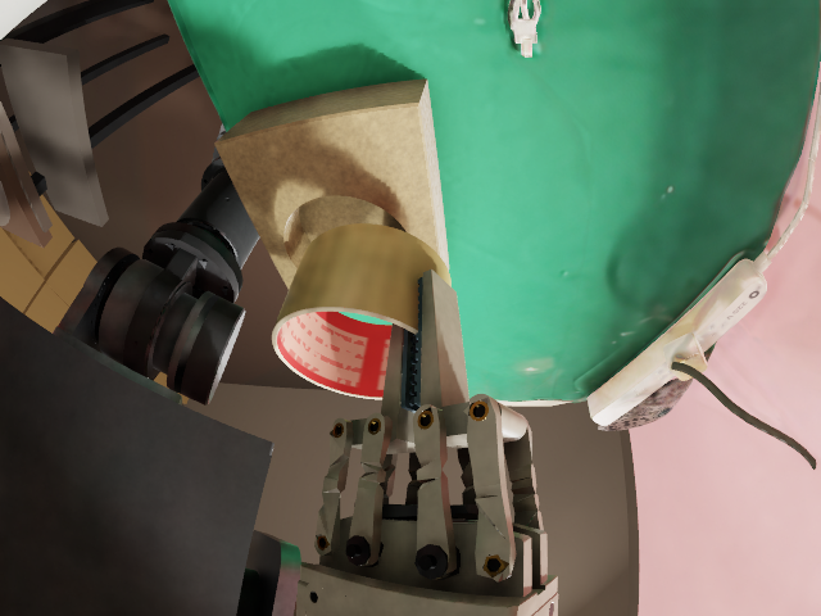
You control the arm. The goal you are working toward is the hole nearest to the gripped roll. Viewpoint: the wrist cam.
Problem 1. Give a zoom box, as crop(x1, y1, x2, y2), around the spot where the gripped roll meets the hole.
crop(150, 40, 570, 460)
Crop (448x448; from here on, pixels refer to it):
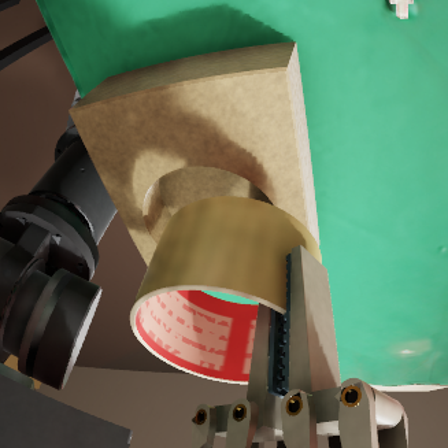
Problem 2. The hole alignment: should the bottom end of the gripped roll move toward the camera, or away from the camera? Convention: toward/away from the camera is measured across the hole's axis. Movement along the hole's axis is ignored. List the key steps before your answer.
Leading end at (240, 259), hole at (210, 226)
Gap along the axis ≈ 31.5 mm
Pushed straight in, it lands at (250, 218)
Its miss has a component of 19.8 px toward the camera
Scale that way ≈ 1.28 px/mm
Offset = 19.8 / 1.28 = 15.5 mm
Final answer: away
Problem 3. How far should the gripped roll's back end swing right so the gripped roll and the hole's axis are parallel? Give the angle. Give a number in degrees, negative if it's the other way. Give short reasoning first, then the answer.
Leading end at (240, 259)
30 mm back along its center line: (228, 308)
If it were straight, that would be at (228, 308)
The difference has a component of 1.0 px right
At about 2.21 px/mm, that's 1.0 / 2.21 = 0.5 mm
Its back end leans asin(0.5 / 30) = 1° that way, so its leading end points left
Final answer: -1
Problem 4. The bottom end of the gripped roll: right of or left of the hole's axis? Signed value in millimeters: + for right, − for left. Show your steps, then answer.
Leading end at (240, 259), hole at (210, 226)
Gap along the axis ≈ 31.5 mm
Pushed straight in, it lands at (250, 218)
Its miss has a component of 35.9 px right
Scale that way ≈ 1.76 px/mm
Offset = 35.9 / 1.76 = 20.4 mm
Final answer: 20.4
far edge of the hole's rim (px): (199, 270)
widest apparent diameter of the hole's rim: 143 px
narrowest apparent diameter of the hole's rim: 102 px
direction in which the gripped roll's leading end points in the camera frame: [0.11, -0.78, 0.61]
